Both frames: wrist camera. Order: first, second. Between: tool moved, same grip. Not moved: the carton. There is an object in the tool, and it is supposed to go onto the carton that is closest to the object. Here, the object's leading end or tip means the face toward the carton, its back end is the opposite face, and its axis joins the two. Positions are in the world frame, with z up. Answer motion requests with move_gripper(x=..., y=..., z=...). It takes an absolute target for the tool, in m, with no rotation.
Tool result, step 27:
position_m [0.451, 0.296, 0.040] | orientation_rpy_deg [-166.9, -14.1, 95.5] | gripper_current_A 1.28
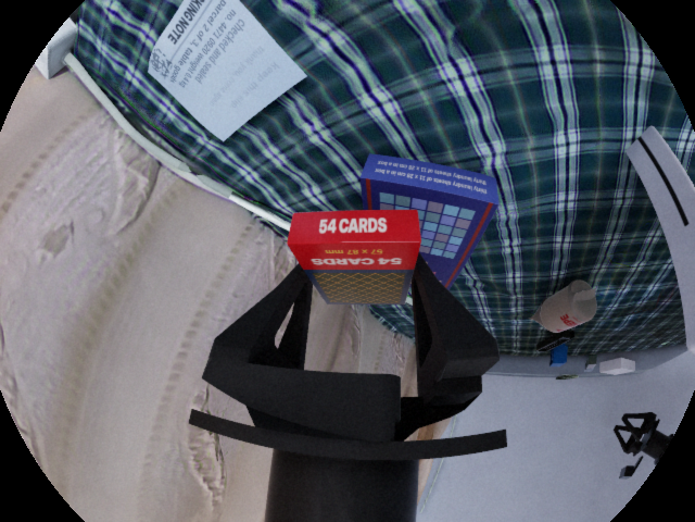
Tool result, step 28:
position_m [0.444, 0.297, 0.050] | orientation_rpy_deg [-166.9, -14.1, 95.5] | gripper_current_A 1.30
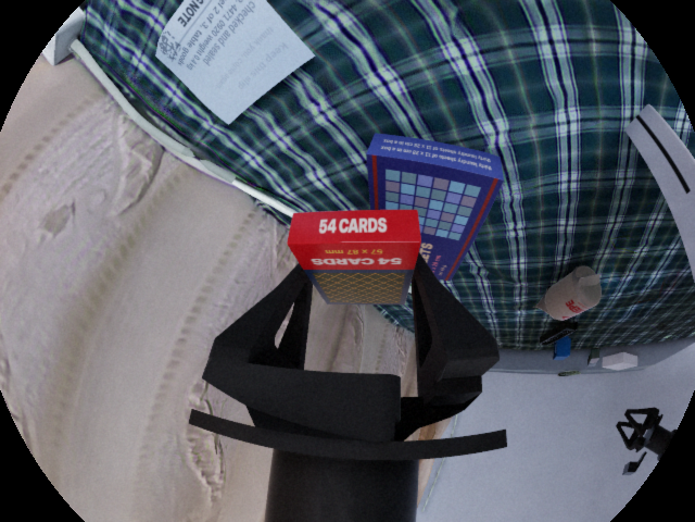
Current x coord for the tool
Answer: 0.444 m
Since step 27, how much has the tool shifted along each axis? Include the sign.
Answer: [-0.007, 0.001, 0.010]
